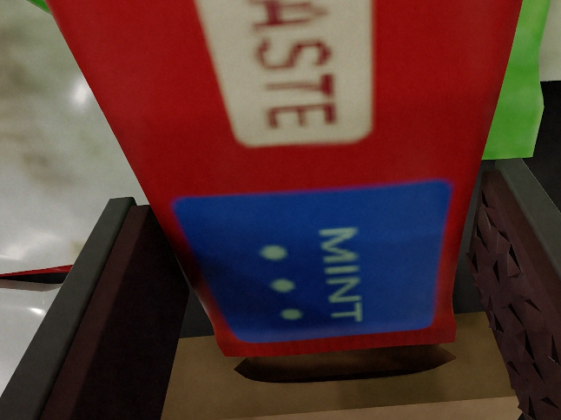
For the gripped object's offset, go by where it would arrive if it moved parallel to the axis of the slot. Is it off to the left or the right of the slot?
left
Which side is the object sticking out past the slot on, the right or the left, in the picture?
left
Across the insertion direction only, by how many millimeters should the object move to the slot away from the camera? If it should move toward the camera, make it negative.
+2.0 mm
